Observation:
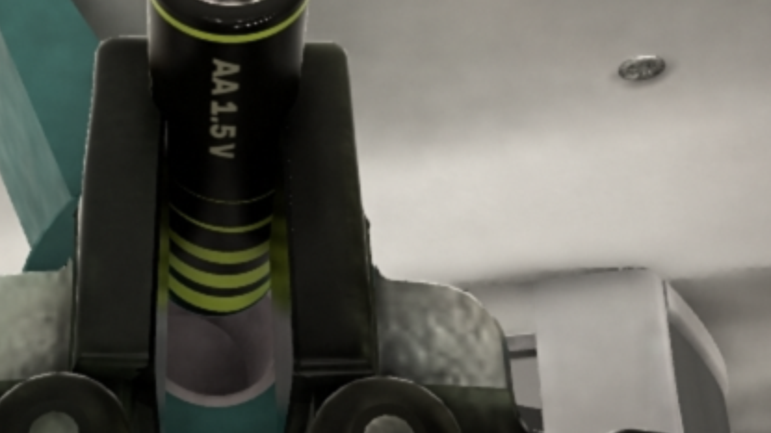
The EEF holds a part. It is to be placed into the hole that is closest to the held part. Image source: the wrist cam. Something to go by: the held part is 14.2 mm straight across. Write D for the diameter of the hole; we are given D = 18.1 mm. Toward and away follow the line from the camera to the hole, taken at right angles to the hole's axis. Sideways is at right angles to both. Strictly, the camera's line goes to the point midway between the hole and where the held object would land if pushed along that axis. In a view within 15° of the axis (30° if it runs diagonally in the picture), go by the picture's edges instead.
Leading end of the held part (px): (214, 272)
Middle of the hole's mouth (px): (211, 327)
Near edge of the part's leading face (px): (189, 317)
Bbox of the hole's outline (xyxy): [140, 262, 280, 395]
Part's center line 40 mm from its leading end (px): (225, 41)
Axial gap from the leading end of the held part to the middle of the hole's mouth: 16.8 mm
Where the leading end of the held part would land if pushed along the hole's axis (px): (186, 326)
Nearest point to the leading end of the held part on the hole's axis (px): (241, 274)
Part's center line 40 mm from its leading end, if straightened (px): (306, 92)
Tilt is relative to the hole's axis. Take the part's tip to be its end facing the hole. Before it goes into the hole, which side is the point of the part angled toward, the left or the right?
It's angled toward the right.
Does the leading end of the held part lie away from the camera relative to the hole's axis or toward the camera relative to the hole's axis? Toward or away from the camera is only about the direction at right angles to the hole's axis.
Toward
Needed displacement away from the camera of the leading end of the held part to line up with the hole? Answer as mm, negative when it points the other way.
1.4
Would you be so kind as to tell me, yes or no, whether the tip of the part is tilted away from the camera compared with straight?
No
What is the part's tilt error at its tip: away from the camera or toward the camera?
The tip is off by 2.1° toward the camera.
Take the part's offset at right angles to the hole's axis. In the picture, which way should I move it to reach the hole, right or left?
right
